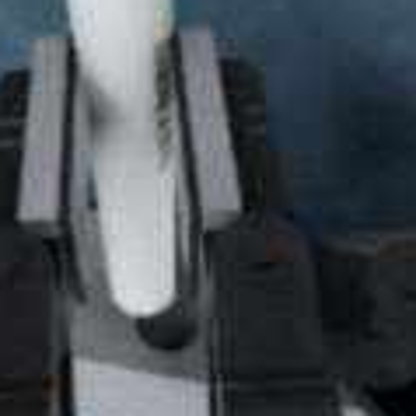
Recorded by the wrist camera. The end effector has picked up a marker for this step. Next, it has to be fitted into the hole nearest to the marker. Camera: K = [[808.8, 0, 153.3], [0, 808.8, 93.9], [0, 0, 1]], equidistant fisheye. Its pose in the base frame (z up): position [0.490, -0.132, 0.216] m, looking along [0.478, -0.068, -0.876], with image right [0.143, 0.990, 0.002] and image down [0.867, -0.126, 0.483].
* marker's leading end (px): (143, 288)
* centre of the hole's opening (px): (169, 320)
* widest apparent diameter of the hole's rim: 69 px
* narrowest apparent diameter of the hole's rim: 60 px
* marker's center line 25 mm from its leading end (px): (138, 235)
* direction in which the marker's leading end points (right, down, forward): [0.03, 0.65, 0.76]
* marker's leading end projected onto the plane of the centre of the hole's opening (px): (148, 307)
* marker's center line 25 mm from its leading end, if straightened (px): (125, 230)

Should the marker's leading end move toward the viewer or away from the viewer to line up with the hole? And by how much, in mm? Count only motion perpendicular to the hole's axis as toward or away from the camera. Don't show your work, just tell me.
5.3 mm toward

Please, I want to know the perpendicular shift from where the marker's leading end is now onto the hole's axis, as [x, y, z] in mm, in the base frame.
[1.3, 4.9, 4.3]

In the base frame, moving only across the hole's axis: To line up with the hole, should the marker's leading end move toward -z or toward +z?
+z

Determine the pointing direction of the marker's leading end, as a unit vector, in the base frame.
[0.93, -0.11, -0.35]

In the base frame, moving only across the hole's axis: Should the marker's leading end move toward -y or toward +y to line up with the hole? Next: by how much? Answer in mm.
4.9 mm +y

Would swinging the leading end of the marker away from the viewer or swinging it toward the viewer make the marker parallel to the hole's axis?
toward

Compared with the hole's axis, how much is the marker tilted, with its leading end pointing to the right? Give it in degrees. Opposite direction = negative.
-5

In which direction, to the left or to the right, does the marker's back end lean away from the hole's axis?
right

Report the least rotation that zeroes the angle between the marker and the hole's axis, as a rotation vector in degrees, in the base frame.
[2, -3, 6]
